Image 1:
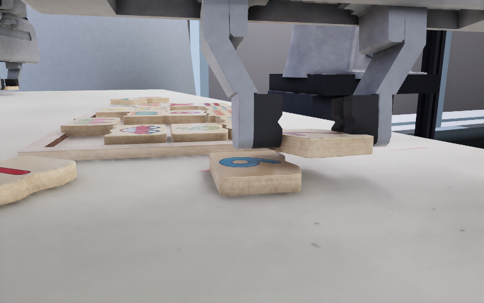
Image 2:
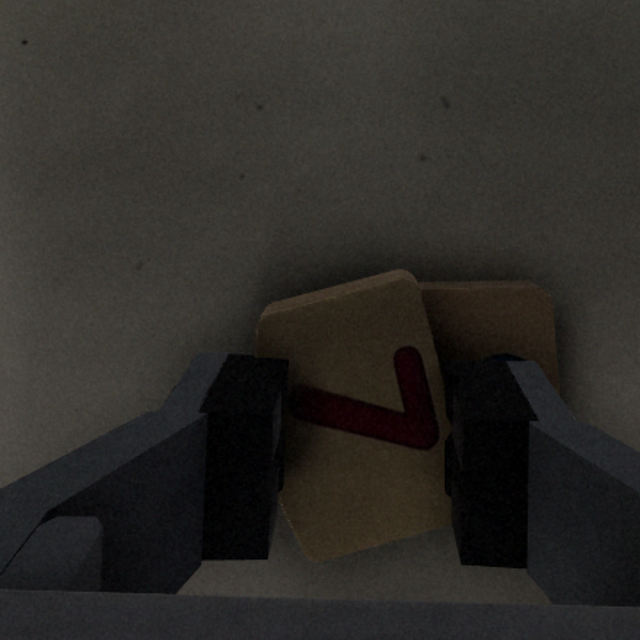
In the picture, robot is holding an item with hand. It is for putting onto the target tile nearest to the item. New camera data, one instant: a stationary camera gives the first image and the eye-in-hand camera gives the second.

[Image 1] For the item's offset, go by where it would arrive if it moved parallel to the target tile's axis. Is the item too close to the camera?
No.
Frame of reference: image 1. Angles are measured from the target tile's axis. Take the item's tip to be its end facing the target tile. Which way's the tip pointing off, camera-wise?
Toward the camera.
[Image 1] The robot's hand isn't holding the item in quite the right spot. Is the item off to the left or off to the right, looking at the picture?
It's off to the right.
